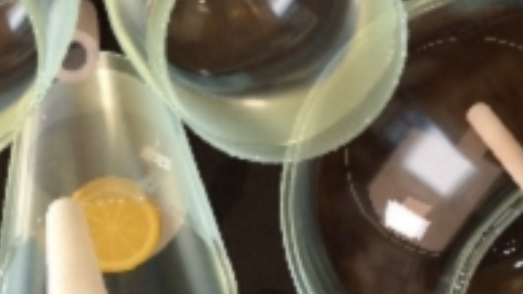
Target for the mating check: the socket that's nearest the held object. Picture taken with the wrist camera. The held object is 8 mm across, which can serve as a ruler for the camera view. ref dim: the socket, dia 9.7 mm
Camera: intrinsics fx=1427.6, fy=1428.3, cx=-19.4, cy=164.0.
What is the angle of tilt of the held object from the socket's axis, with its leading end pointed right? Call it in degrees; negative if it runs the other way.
-1
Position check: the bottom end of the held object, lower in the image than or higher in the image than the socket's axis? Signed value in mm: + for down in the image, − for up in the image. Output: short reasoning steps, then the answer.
Leading end at [65, 216], socket at [72, 56]
Gap along the axis ≈ 150.4 mm
Pushed straight in, it lands at [69, 54]
Its miss has a component of 1.6 px up in the image
Scale that way ≈ 3.17 px/mm
Offset = 1.6 / 3.17 = 0.5 mm
Answer: -0.5
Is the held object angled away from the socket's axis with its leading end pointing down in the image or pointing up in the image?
Down
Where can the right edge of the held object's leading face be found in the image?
[84, 217]
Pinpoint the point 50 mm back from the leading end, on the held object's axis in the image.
[70, 247]
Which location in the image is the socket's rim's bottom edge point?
[71, 71]
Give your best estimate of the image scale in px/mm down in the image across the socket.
3.2
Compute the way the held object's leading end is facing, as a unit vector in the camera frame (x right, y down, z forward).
[0.04, -0.07, 1.00]
